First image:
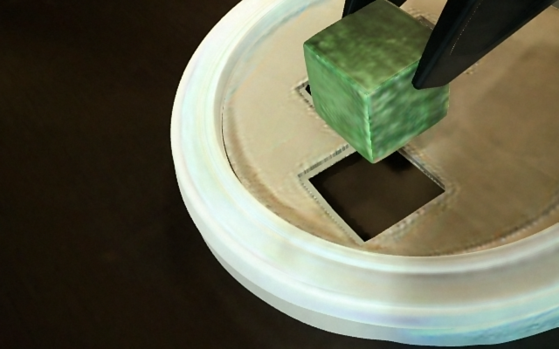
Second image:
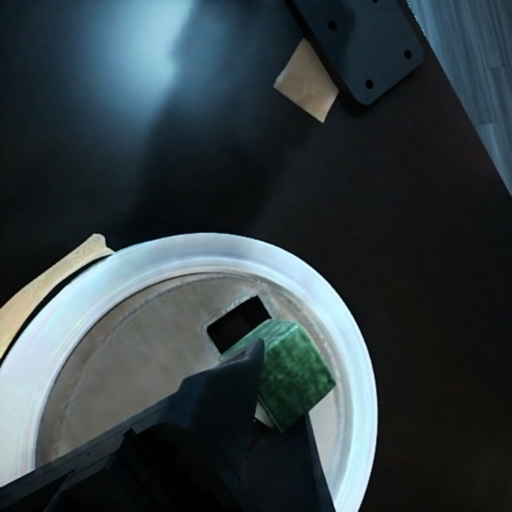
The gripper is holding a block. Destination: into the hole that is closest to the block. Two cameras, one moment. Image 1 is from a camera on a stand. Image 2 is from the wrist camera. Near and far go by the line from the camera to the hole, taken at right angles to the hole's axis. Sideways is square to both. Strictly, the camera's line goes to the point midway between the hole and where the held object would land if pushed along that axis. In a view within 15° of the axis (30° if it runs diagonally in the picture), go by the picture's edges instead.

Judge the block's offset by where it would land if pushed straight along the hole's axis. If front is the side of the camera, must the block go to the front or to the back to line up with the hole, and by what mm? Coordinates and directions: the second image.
To the back, 2 mm.

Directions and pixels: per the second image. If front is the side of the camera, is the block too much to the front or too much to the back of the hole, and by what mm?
Too much to the front, 2 mm.

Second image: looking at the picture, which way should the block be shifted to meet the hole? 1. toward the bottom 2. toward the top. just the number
2
